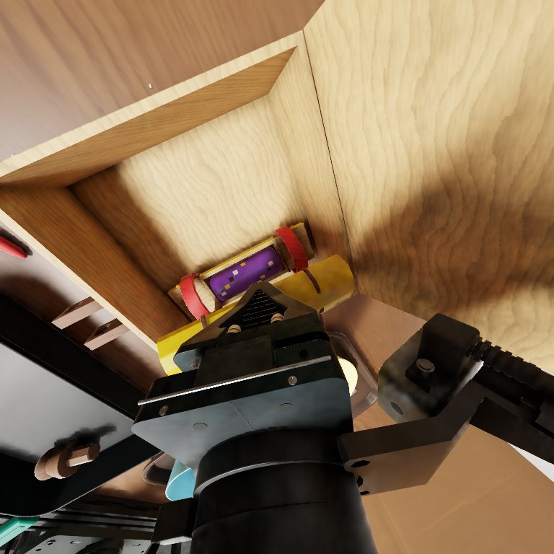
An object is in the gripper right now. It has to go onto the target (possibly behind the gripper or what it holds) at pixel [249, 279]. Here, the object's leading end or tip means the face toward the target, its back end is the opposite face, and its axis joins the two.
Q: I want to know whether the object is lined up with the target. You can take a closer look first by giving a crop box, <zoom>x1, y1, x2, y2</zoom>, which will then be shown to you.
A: <zoom>150, 180, 410, 440</zoom>
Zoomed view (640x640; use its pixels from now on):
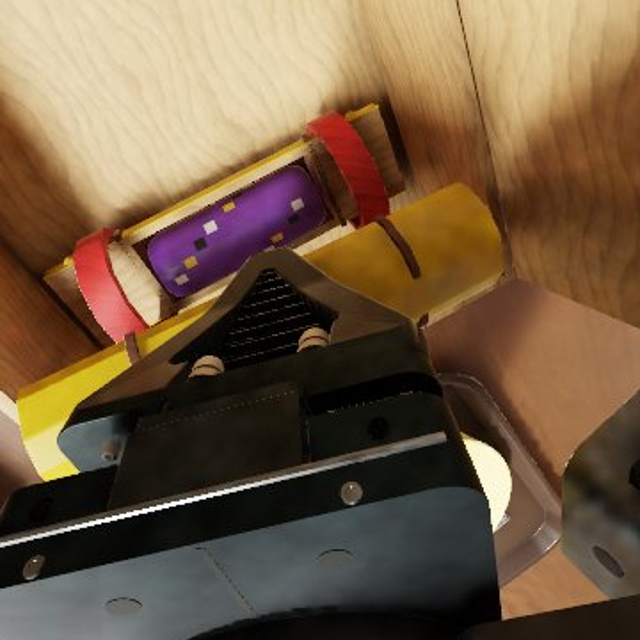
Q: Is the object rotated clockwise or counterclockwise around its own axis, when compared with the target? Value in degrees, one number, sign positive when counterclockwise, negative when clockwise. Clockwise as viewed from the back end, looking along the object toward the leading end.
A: -7
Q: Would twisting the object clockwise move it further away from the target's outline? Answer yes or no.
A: Yes
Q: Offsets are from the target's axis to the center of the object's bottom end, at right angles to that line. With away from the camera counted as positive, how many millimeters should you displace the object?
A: -11.6 mm
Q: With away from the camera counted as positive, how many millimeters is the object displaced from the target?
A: 11.6 mm
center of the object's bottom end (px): [281, 322]
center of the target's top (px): [245, 245]
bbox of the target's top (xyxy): [171, 201, 316, 290]
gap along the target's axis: 40.1 mm
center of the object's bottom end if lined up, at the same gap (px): [265, 298]
